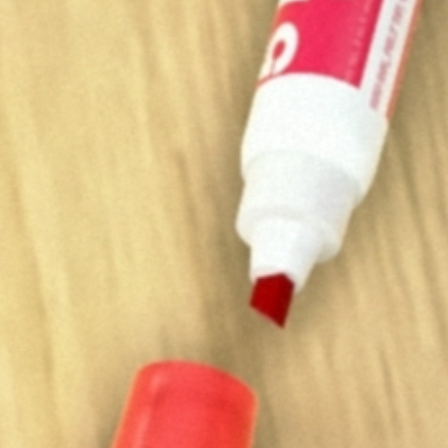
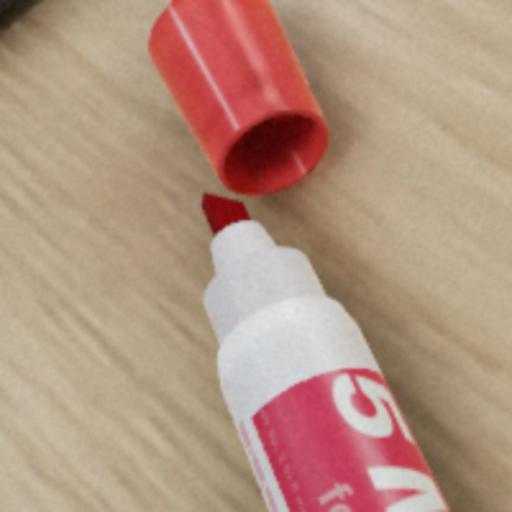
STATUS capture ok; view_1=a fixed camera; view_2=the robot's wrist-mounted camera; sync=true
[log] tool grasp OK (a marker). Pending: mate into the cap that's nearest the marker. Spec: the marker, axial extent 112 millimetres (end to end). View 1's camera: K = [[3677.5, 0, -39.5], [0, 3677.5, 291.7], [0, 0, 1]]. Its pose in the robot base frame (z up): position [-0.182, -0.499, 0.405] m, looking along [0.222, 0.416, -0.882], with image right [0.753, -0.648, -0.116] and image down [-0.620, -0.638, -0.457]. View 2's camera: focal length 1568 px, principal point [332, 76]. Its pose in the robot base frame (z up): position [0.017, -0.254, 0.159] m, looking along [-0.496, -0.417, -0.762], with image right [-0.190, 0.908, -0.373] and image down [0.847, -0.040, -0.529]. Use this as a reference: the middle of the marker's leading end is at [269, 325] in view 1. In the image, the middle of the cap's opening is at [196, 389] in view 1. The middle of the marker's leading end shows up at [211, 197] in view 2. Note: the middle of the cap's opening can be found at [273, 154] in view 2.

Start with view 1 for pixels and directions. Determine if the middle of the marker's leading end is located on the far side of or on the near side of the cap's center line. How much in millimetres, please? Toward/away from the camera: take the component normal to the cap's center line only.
8.3 mm to the near side
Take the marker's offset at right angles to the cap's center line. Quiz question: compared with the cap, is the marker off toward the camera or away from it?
Toward it
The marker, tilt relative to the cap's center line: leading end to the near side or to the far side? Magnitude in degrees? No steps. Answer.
4° to the near side
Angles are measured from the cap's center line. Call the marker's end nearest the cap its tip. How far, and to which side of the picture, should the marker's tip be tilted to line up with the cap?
2° to the right
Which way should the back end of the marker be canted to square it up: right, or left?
It should be canted left.
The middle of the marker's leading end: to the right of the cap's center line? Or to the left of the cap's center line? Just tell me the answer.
Right
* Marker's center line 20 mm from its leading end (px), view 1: [306, 185]
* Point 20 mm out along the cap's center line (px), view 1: [229, 244]
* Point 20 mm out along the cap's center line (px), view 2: [334, 274]
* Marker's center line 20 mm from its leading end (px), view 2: [272, 334]
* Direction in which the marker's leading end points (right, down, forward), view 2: [-0.38, -0.71, 0.59]
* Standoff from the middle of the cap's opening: 6.4 mm
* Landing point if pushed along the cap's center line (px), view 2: [194, 159]
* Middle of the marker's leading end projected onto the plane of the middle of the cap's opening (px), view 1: [258, 374]
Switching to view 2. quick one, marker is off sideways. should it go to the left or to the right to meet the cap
to the right
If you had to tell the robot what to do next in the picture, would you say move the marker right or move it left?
I'd say move it right.
